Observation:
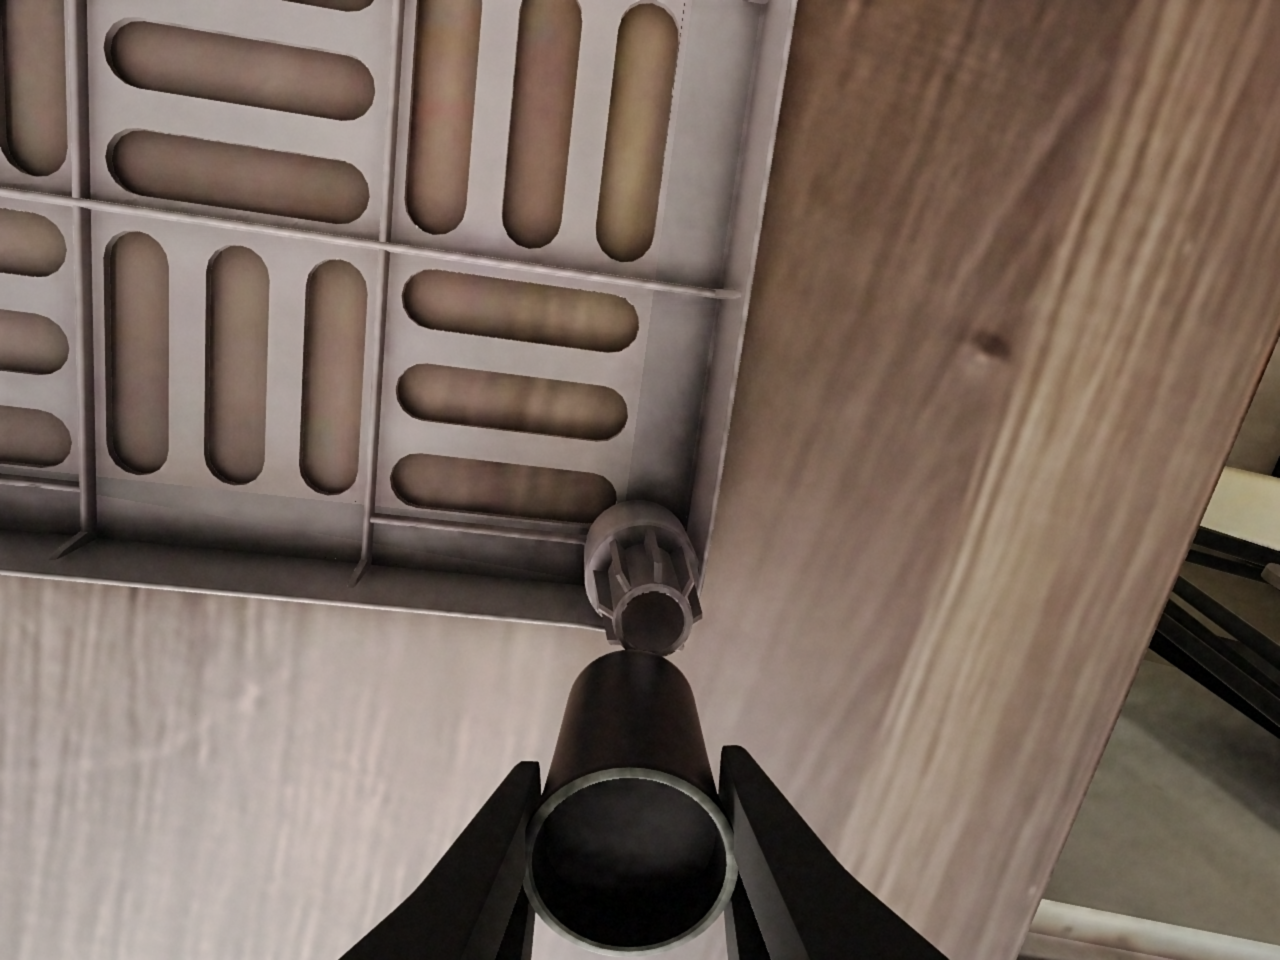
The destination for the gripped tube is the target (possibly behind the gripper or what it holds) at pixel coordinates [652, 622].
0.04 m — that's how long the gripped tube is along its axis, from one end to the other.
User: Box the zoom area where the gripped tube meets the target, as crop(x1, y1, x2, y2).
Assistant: crop(400, 470, 870, 940)
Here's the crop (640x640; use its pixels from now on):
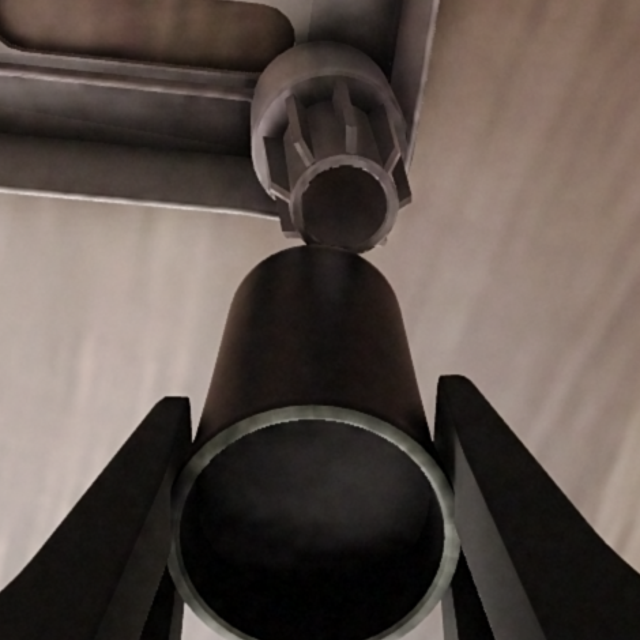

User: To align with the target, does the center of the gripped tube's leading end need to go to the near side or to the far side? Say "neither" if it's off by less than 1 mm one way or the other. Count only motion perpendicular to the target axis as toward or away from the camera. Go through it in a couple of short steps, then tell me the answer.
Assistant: Leading end at [315, 319], target at [343, 207]
Gap along the axis ≈ 1.4 mm
Pushed straight on, it lands at [314, 313]
Its miss has a component of 98.8 px to the far side
Scale that way ≈ 6.98 px/mm
Offset = 98.8 / 6.98 = 14.2 mm
Answer: near side

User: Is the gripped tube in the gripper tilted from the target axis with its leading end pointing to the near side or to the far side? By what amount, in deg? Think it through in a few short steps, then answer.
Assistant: If it were straight, the gripped tube would be seen about 30° from end-on
It's seen about 29° from end-on
Its tail end leans 30 - 29 = 1° to the near side, so its leading end points to the far side
Answer: 1° to the far side

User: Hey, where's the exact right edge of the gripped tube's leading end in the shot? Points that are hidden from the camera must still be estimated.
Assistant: [399, 305]

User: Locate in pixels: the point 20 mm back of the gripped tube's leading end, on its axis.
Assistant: [313, 410]

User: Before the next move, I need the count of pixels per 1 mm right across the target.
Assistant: 7.7

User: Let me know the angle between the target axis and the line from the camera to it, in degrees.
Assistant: 24

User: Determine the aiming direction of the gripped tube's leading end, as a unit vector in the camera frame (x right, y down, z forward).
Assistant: [0.00, -0.21, 0.98]

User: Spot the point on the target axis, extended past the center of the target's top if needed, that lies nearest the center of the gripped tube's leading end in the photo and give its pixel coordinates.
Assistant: [344, 211]
